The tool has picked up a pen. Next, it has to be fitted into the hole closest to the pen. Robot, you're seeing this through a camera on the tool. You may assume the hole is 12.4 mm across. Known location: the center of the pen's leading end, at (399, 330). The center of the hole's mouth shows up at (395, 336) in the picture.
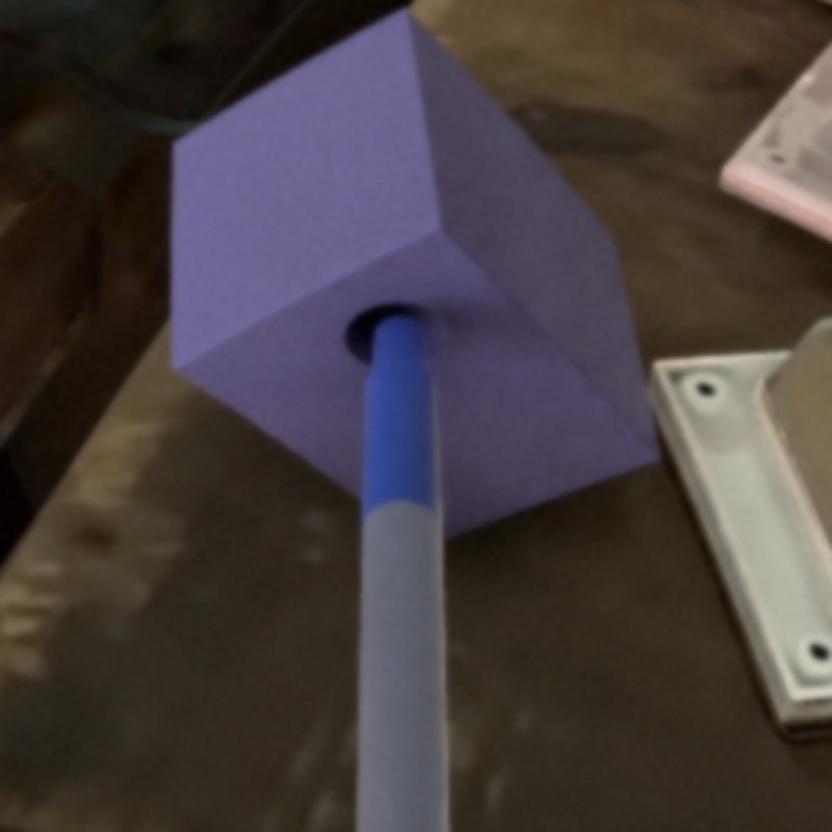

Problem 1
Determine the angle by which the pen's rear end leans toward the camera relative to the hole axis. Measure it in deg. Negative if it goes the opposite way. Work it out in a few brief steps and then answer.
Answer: If it were straight, the pen would be seen about 46° from end-on
It's seen about 34° from end-on
Its rear end leans 46 - 34 = 12° toward the camera, so its leading end points away from the camera
Answer: 12

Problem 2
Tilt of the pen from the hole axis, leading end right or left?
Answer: right

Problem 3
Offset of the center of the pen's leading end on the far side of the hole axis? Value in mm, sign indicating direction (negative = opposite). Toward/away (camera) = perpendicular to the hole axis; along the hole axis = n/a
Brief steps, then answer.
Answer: Leading end at (399, 330), hole at (395, 336)
Gap along the axis ≈ 3.2 mm
Pushed straight in, it lands at (398, 312)
Its miss has a component of 23.1 px toward the camera
Scale that way ≈ 5.34 px/mm
Offset = 23.1 / 5.34 = 4.3 mm
Answer: -4.3
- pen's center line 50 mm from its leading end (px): (402, 616)
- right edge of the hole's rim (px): (448, 332)
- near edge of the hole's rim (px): (392, 302)
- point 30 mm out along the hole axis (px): (414, 522)
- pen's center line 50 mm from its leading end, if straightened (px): (434, 676)
